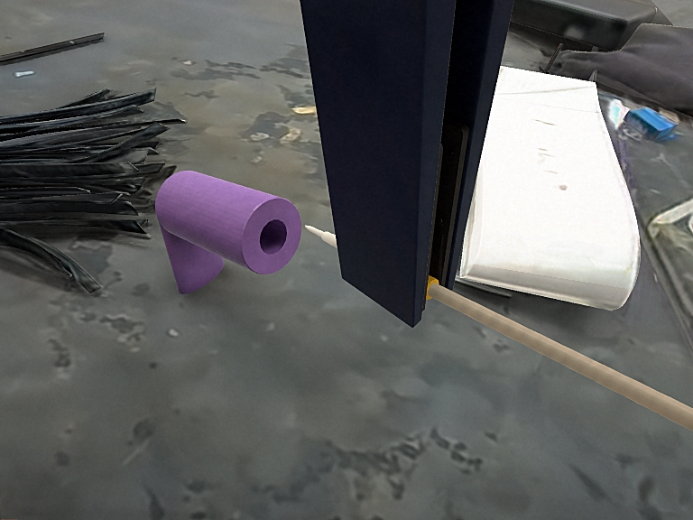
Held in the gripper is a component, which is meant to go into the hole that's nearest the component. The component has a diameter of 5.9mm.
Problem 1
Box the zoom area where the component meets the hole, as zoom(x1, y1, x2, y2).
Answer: zoom(230, 150, 360, 280)
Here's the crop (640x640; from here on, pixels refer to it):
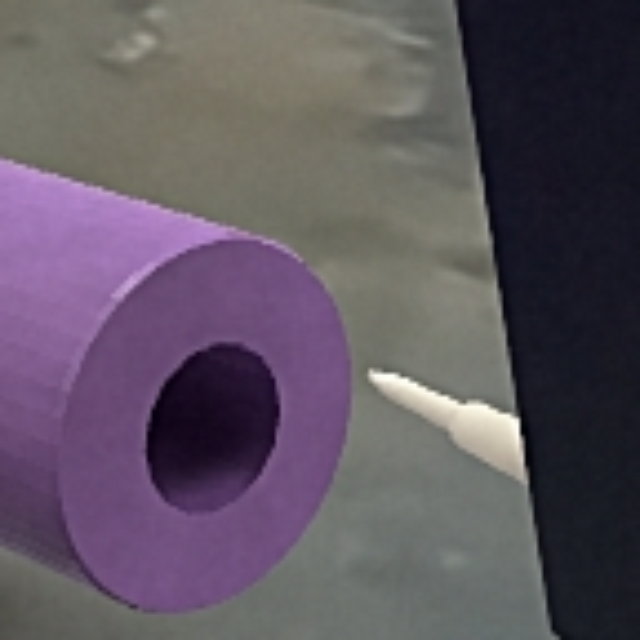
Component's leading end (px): [371, 375]
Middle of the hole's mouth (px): [214, 429]
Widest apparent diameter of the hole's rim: 179 px
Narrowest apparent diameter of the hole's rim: 126 px
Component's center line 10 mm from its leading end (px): [469, 424]
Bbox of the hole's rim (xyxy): [146, 343, 279, 514]
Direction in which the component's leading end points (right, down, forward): [-0.70, -0.37, 0.62]

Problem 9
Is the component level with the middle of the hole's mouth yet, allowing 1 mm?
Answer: No
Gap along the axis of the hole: 6.0 mm
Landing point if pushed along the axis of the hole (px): [309, 354]

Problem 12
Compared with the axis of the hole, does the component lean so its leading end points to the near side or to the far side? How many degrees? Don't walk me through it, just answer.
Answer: Far side, 4 degrees

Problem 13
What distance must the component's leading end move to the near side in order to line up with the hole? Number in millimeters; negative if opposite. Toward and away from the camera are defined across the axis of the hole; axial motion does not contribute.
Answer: 6.2

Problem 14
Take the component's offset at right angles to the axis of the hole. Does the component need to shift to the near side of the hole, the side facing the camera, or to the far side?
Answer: near

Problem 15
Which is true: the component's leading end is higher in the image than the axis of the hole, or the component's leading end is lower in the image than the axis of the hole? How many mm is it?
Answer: Higher, 7.0 mm

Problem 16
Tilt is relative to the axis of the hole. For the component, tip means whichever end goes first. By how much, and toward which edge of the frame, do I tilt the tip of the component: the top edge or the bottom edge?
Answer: 6° toward the bottom edge
